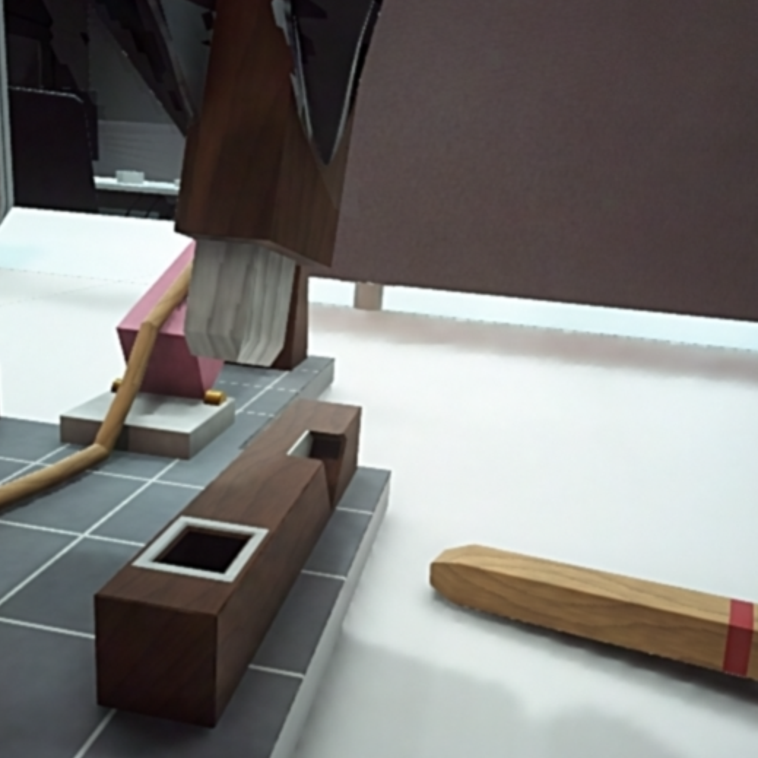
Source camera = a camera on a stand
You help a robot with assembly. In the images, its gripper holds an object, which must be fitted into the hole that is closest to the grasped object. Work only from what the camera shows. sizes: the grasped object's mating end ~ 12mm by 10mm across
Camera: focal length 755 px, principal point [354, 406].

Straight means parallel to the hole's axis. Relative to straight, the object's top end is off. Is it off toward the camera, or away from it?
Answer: away
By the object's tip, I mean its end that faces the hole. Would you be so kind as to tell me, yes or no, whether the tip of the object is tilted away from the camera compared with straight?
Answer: No
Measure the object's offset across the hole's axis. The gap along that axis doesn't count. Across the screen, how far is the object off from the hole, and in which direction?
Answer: 3.4 mm to the right
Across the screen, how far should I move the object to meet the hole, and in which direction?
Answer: 3.4 mm to the left
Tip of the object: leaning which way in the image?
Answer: Left
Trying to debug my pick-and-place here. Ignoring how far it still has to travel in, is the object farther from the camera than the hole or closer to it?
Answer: Closer
